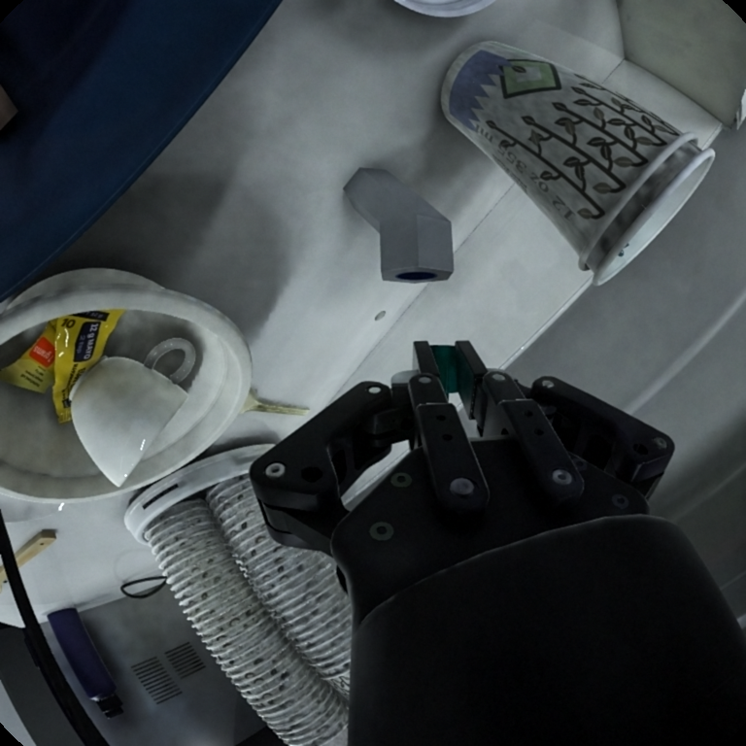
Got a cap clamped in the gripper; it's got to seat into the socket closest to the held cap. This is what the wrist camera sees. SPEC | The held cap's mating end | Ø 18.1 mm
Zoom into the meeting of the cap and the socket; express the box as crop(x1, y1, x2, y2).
crop(380, 250, 560, 430)
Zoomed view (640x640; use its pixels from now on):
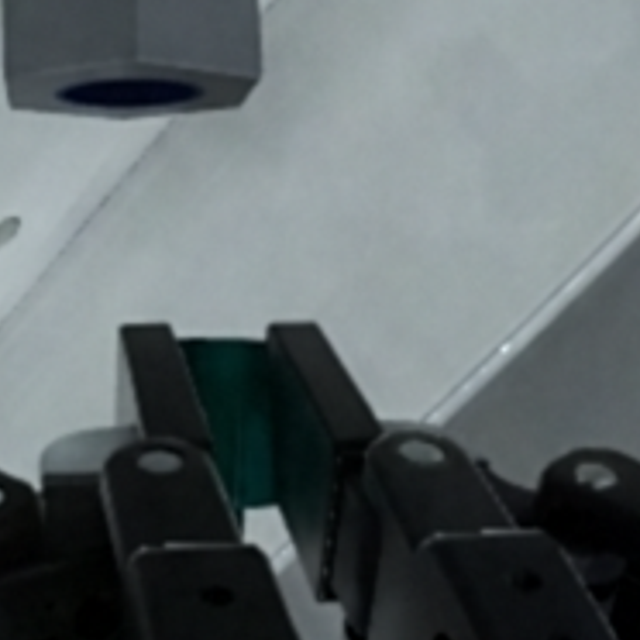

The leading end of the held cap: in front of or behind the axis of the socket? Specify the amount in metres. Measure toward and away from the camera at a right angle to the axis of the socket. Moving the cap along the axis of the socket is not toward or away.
Unclear from this view: somewhere between 0.0050 m in front and 0.0060 m behind. I'd look again from closer, or from another side.

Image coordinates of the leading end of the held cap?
(217, 339)

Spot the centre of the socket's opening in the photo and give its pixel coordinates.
(129, 94)

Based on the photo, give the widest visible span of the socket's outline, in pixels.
134

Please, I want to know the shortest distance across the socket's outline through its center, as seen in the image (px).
28

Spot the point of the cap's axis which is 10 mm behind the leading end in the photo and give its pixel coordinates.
(216, 411)

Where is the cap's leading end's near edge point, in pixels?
(219, 337)

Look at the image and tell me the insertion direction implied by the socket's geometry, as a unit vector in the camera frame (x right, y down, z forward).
[-0.02, -1.00, -0.06]

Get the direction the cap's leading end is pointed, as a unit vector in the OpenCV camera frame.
[0.01, -1.00, -0.04]

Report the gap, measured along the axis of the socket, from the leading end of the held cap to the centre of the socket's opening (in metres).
0.0345

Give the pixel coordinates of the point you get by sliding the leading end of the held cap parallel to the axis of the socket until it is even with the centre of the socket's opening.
(211, 95)

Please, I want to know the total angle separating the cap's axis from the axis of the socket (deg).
2
